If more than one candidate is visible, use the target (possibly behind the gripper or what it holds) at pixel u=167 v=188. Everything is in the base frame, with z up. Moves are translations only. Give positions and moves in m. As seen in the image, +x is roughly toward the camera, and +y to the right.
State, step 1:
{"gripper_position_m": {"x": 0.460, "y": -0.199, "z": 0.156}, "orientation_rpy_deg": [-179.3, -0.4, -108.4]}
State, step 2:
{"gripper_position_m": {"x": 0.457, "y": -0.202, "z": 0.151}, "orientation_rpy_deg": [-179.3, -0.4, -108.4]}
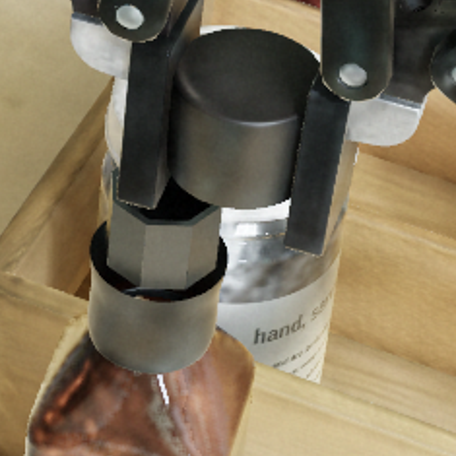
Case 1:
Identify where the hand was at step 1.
{"x": 0.460, "y": -0.199, "z": 0.156}

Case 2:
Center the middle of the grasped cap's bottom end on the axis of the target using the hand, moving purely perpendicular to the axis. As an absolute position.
{"x": 0.449, "y": -0.213, "z": 0.151}

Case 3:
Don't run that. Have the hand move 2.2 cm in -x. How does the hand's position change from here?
{"x": -0.022, "y": 0.000, "z": 0.000}
